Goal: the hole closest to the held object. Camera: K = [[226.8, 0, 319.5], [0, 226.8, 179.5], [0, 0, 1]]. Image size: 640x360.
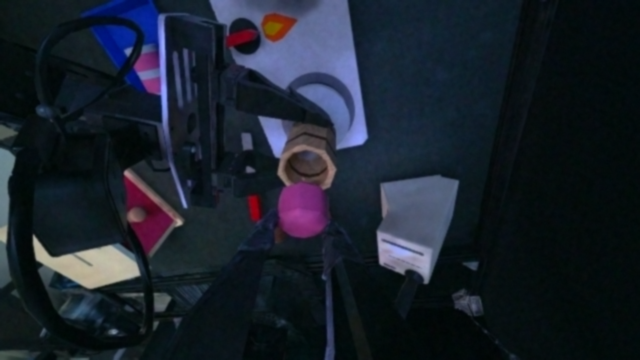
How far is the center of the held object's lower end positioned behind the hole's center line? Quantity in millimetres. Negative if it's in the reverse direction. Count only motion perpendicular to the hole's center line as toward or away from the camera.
-9.8
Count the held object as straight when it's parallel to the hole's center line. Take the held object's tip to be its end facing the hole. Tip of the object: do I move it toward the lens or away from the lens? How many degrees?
Away from the lens, 15.2°
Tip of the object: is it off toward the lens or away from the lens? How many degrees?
Toward the lens, 15.2°
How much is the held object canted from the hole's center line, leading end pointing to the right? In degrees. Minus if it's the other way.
-5.2
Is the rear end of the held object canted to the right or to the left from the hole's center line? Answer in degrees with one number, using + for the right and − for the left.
5.2
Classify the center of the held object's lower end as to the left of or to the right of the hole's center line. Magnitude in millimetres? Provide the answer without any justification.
Right, 0.9 mm
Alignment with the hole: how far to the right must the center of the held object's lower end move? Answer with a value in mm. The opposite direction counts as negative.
-0.9
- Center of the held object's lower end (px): [304, 191]
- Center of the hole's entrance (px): [306, 171]
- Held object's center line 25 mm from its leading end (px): [301, 230]
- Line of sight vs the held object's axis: 54.3 degrees
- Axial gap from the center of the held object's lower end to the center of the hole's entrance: 36.4 mm
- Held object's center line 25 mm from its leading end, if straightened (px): [298, 222]
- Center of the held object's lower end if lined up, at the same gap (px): [300, 203]
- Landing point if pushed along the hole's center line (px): [309, 160]
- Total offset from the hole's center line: 9.9 mm
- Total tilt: 16.1 degrees
